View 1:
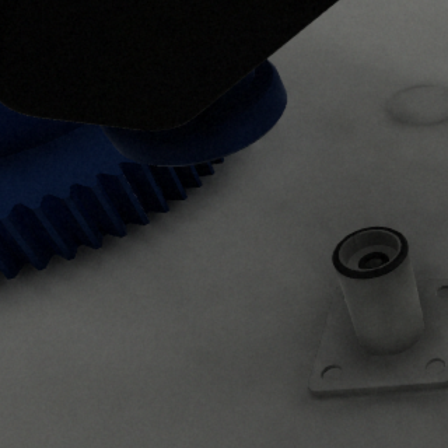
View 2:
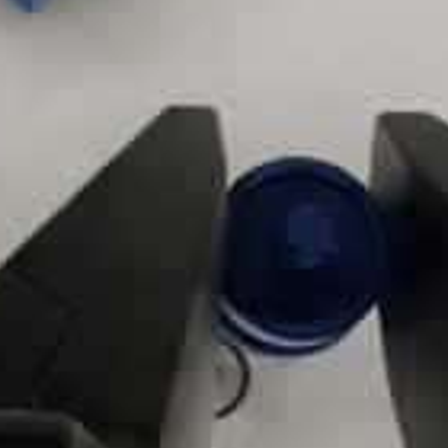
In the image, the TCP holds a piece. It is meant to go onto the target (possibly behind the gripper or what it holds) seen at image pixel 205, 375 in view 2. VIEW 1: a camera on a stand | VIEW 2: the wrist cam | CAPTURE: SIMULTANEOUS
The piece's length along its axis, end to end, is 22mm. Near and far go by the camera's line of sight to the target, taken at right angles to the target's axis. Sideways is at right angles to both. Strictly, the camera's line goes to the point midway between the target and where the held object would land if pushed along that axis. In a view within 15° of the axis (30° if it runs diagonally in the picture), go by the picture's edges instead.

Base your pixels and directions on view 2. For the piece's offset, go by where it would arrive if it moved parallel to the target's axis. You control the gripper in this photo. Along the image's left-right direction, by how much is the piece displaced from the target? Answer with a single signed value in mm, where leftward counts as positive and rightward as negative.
-5.1 mm

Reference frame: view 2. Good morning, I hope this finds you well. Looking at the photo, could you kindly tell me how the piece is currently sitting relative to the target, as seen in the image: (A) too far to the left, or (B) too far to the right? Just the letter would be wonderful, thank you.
B

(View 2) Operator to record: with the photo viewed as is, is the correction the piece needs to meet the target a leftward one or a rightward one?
Leftward

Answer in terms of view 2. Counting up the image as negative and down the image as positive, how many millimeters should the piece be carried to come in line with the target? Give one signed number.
+9.4 mm

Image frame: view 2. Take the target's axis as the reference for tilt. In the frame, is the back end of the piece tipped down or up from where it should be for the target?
up

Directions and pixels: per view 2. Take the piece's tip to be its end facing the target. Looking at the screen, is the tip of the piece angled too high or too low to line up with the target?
Too low

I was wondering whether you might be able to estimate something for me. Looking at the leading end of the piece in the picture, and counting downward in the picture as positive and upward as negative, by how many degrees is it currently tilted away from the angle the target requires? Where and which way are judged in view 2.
+6°
